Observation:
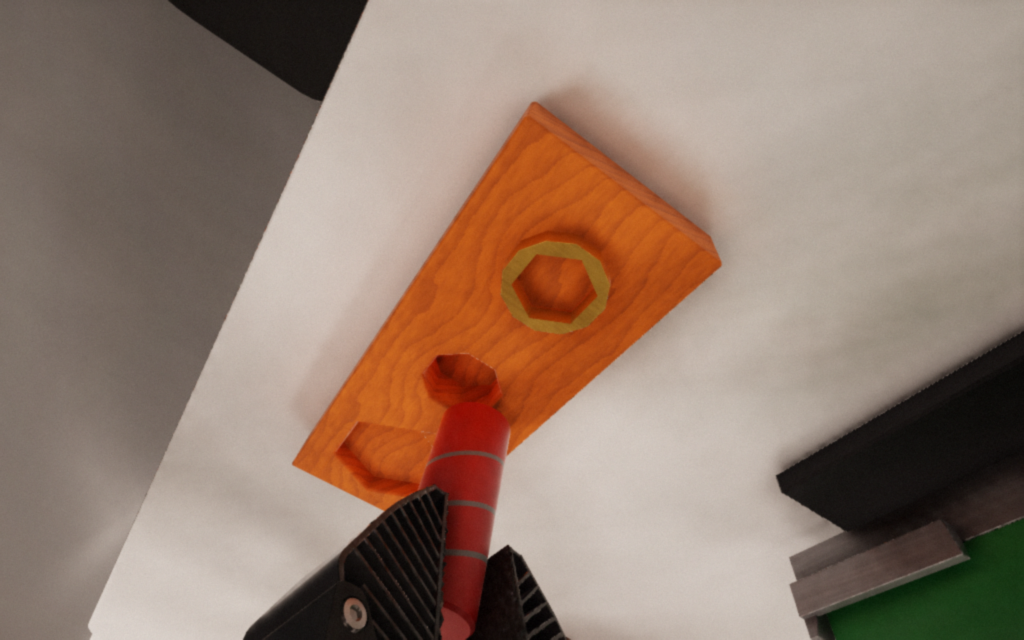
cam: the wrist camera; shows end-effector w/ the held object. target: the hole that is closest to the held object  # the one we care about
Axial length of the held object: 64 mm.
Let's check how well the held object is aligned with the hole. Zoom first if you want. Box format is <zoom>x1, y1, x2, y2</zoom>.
<zoom>380, 320, 650, 590</zoom>
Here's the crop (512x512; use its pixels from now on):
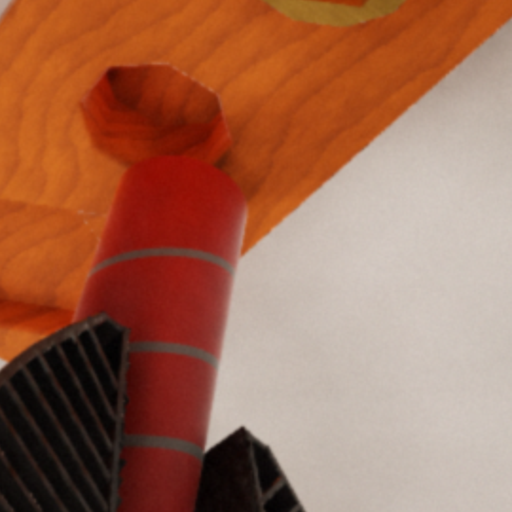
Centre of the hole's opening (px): [154, 123]
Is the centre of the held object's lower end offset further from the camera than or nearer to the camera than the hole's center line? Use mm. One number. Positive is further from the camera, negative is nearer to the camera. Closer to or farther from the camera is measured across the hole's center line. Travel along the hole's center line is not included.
+8.4
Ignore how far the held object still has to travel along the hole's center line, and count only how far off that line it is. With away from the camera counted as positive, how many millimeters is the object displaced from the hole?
8.4 mm
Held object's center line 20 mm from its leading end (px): [159, 290]
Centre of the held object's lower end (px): [182, 199]
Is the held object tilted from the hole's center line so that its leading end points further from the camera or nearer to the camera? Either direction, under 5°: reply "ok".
ok
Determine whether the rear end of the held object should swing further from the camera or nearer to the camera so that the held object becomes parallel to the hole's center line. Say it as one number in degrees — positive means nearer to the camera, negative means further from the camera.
+1
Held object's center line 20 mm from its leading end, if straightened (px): [159, 289]
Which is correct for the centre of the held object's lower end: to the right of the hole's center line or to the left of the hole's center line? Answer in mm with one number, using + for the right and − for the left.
+8.8
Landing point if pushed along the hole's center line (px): [190, 167]
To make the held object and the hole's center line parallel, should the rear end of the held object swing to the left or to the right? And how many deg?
0°
